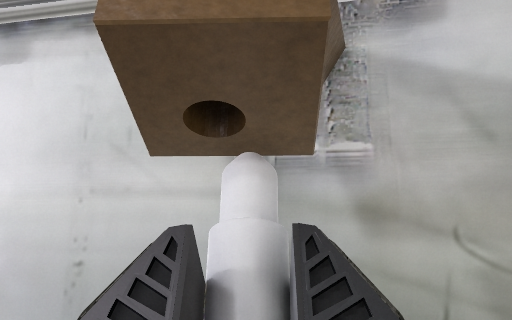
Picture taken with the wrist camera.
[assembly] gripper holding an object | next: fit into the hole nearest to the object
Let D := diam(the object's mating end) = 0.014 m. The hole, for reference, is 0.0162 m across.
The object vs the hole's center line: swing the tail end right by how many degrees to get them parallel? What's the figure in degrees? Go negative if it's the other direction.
-0.1
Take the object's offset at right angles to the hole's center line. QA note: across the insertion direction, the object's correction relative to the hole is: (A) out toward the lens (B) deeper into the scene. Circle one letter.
A
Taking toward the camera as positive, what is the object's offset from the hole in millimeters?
-4 mm
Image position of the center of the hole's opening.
(214, 120)
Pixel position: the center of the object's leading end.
(250, 157)
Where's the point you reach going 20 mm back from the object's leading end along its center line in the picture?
(248, 229)
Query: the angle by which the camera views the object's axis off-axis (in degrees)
57.4
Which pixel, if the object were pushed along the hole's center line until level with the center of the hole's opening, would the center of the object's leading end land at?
(250, 131)
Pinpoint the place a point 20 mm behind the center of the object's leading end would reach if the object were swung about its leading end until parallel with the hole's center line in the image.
(248, 229)
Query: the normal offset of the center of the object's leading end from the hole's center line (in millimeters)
11
